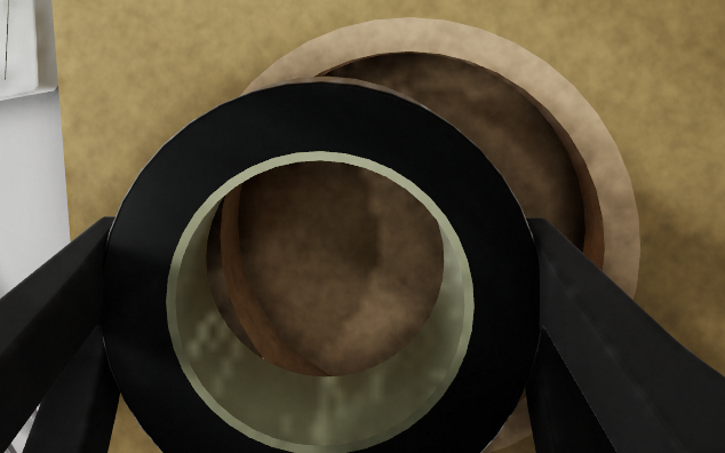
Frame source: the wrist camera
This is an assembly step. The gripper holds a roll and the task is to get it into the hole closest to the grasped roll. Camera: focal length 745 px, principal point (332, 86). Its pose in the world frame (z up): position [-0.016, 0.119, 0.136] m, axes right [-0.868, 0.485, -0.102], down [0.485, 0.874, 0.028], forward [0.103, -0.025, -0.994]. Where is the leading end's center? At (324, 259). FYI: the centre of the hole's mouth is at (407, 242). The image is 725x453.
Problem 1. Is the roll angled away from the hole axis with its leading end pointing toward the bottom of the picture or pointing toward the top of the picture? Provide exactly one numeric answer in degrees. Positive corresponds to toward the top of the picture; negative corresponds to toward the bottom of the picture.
1
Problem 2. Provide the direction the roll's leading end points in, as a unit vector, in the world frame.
[0.06, -0.05, -1.00]
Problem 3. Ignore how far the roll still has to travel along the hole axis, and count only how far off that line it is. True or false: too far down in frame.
True
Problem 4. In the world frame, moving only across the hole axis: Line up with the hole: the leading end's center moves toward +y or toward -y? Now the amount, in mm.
4.2 mm +y
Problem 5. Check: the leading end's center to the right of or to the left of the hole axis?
Left
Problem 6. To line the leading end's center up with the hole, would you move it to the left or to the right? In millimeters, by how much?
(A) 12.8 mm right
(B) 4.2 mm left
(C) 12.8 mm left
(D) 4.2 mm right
A
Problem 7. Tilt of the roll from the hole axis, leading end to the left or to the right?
Left
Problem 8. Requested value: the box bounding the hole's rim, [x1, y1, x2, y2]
[221, 53, 602, 430]
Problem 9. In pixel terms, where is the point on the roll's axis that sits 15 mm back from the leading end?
(321, 290)
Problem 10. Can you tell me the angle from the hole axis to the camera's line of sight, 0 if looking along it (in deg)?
13
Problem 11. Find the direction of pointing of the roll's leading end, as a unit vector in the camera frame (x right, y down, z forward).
[0.02, -0.05, 1.00]
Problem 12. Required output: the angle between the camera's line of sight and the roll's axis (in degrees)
16
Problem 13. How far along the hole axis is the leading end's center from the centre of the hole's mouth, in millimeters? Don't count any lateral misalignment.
Can't tell exactly when looking along the axis: probably 0 to 4 mm. A side view would help.
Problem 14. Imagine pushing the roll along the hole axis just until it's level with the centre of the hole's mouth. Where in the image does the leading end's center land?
(326, 255)
